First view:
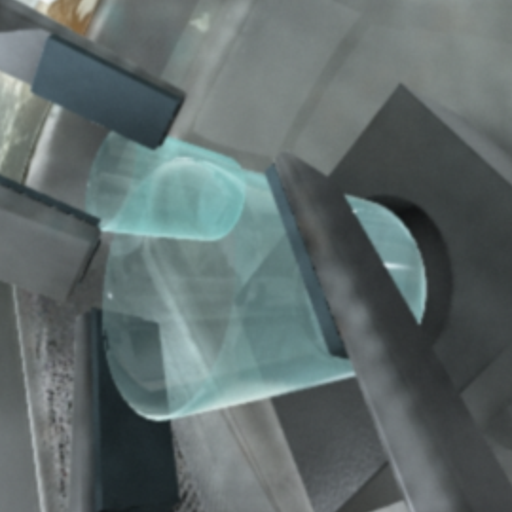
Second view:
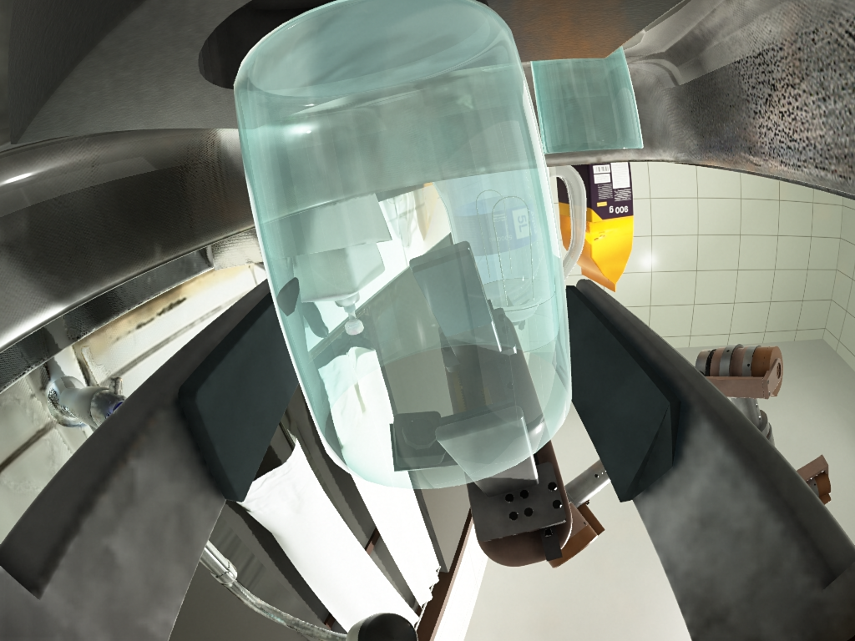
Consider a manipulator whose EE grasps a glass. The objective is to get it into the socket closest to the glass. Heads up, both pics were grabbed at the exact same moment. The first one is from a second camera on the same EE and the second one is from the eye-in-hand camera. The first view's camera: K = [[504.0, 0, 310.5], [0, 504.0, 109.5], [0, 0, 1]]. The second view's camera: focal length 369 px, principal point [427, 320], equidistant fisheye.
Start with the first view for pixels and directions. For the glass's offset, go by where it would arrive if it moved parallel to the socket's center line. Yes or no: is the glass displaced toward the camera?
No
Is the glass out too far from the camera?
Yes
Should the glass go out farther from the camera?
No
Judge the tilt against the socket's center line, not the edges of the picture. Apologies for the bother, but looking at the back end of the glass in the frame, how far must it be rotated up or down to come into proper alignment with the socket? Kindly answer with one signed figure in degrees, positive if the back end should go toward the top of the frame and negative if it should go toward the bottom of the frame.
+3°
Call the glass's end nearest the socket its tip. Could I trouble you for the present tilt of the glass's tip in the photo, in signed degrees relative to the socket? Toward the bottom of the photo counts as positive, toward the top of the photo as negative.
-3°
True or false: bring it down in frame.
False
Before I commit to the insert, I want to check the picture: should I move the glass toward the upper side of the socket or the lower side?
Move it toward the upper side in the picture.
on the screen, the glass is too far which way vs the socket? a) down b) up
a
